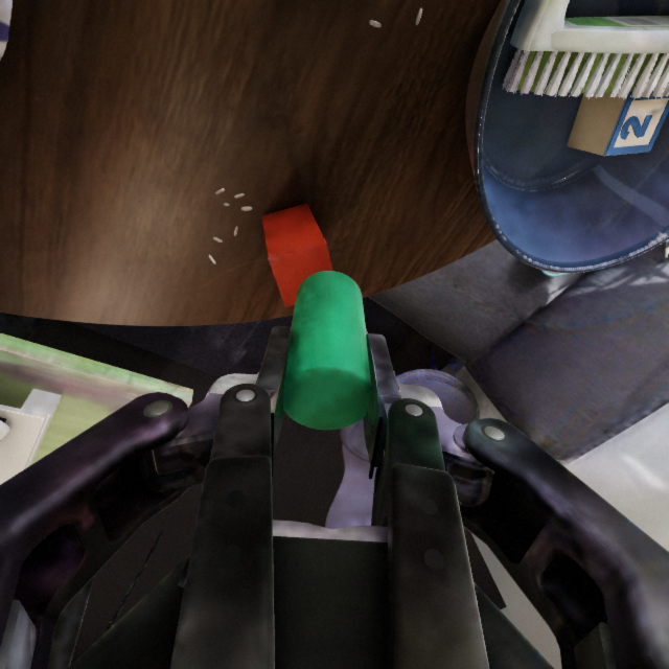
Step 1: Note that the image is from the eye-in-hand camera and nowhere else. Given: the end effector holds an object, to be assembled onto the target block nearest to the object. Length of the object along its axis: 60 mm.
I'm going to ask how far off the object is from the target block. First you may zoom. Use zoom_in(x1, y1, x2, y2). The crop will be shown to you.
zoom_in(200, 220, 450, 470)
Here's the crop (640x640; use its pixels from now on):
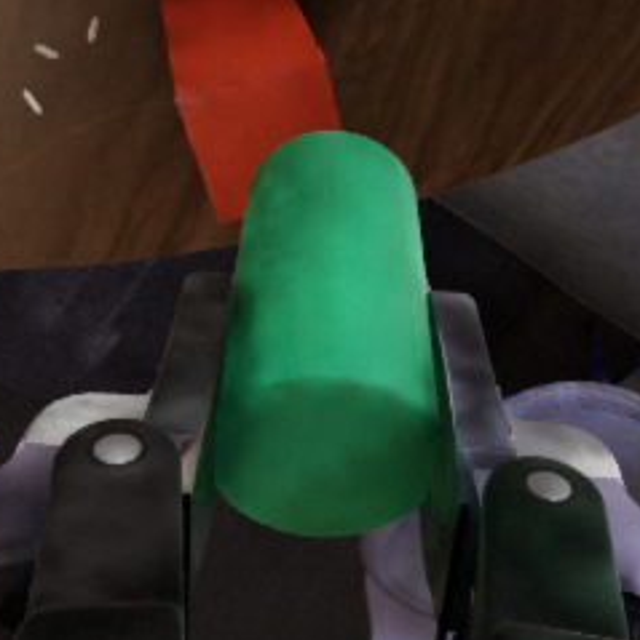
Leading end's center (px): (331, 203)
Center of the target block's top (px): (270, 146)
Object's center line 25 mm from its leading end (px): (329, 288)
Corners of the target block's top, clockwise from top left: (174, 101), (325, 58), (355, 187), (219, 226)
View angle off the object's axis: 31°
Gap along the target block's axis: 25 mm
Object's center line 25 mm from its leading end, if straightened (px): (364, 288)

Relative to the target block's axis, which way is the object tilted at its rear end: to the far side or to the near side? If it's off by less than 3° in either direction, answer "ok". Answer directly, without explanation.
Near side

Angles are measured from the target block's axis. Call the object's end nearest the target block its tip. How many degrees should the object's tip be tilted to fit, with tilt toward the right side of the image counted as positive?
-11°

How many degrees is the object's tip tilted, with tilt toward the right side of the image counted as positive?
11°
